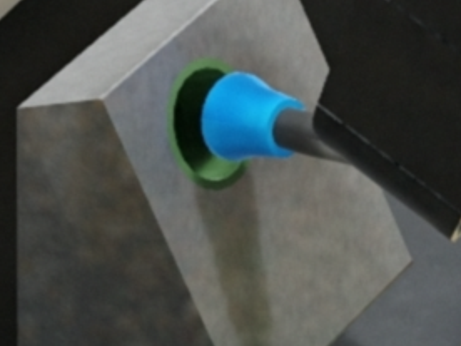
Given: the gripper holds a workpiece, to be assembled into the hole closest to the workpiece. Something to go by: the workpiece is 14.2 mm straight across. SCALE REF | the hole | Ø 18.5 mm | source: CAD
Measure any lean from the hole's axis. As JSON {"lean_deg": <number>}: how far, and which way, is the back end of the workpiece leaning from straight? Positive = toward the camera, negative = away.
{"lean_deg": 4}
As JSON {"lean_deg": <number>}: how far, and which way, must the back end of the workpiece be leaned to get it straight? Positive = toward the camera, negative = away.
{"lean_deg": -4}
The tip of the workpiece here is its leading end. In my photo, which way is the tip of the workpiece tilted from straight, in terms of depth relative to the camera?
Away from the camera
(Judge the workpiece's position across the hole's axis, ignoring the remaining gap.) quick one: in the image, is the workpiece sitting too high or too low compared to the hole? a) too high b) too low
a
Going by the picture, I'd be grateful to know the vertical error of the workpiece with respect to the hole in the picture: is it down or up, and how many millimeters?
Up, 1.2 mm
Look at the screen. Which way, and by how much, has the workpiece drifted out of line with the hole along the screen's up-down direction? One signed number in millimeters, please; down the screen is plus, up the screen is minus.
-1.2 mm
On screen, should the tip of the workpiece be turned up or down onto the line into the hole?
down
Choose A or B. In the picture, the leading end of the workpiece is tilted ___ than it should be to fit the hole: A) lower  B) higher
B
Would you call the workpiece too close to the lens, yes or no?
Yes
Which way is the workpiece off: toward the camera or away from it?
Toward the camera, 1.1 mm.
